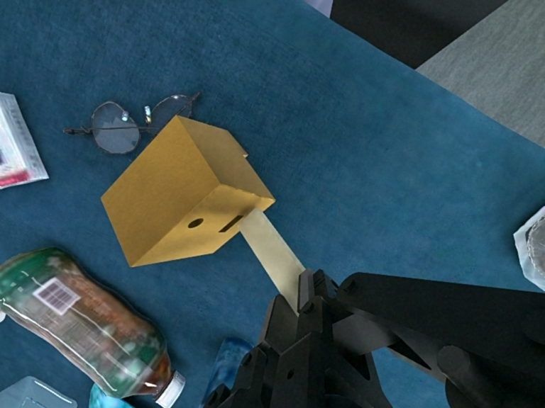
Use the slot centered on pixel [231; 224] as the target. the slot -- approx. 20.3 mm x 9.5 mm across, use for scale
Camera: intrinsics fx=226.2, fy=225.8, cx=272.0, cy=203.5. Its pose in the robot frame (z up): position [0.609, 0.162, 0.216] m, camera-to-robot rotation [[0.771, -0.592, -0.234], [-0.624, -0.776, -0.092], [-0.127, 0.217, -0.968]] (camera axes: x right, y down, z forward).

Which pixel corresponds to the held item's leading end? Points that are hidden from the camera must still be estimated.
(249, 217)

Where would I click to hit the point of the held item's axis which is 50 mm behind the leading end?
(291, 278)

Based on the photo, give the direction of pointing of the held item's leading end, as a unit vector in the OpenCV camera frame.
[-0.55, -0.70, 0.45]

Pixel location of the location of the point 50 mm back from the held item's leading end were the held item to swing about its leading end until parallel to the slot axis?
(290, 280)

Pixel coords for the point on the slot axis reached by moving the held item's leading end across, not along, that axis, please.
(235, 230)

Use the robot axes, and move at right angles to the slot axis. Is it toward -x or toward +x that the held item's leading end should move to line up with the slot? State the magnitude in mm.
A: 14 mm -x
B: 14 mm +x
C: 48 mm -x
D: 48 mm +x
A

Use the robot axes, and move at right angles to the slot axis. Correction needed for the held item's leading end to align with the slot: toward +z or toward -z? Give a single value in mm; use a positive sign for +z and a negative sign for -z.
-1

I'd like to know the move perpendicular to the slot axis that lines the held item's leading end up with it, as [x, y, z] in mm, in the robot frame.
[-14.4, -0.8, -0.5]

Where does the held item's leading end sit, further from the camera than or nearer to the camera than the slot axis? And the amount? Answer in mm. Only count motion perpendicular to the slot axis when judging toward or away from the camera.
Can't tell exactly from this view: somewhere between 13 mm nearer and 3 mm nearer. A closer look or another angle would help.

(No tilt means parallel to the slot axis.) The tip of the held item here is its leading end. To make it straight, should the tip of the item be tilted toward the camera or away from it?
The tip should be tilted 10° toward the camera.

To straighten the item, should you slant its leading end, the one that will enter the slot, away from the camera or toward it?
toward

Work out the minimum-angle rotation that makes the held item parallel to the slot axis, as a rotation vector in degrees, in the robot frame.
[9, -2, -5]

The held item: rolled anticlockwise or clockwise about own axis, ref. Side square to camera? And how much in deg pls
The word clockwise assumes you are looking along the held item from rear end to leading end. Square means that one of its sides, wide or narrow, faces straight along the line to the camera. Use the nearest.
Anticlockwise, 21°

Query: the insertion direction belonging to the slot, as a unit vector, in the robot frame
[-0.04, 0.92, -0.39]
